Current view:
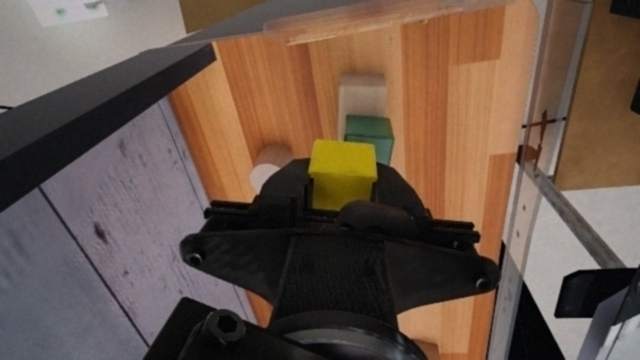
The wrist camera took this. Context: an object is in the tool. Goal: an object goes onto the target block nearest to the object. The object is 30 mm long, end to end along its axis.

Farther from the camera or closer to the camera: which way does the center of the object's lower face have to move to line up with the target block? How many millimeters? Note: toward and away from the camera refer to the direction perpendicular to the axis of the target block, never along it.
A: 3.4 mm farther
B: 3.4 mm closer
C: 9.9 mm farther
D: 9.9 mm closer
C

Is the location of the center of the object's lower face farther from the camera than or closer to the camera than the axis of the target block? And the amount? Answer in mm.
Closer, 9.9 mm

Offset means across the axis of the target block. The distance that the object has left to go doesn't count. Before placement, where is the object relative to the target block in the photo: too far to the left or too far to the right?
It's too far to the left.

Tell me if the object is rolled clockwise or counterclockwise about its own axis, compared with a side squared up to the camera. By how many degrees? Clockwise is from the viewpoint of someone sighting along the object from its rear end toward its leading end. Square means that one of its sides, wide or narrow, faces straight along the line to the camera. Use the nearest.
Clockwise, 1.9°
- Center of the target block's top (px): (366, 158)
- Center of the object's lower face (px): (342, 165)
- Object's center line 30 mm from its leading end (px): (340, 201)
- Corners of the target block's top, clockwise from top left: (344, 133), (395, 138), (387, 181), (340, 176)
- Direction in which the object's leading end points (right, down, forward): [0.08, -0.55, 0.83]
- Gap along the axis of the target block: 25.5 mm
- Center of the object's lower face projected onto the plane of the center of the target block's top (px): (343, 142)
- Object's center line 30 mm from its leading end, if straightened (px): (339, 200)
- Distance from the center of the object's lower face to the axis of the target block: 16.3 mm
